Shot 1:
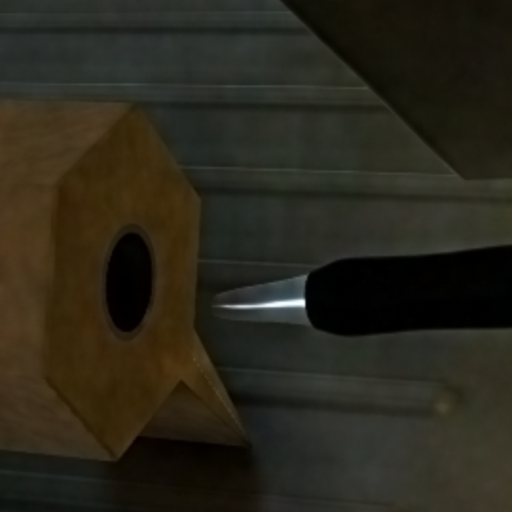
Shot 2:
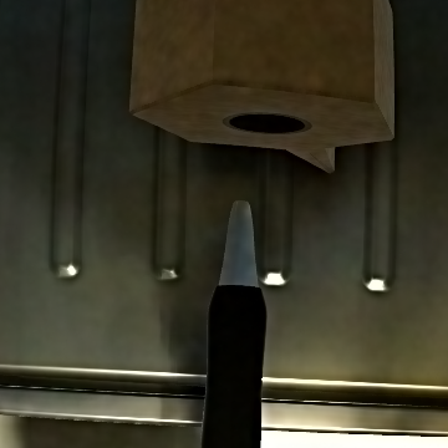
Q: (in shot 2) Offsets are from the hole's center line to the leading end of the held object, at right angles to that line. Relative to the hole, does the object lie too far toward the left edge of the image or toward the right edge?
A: It lies too far toward the left edge.
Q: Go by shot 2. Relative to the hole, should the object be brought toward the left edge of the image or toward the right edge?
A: It should be brought toward the right edge.
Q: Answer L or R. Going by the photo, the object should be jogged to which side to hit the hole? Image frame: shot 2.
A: R
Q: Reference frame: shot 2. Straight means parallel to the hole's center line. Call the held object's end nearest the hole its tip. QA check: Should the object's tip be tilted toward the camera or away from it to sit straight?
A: The tip should be tilted 8.0° toward the camera.
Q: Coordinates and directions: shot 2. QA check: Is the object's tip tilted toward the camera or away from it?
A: The tip is tilted 8.0° away from the camera.
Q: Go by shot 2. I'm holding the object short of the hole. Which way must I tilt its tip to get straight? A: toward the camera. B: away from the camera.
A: A
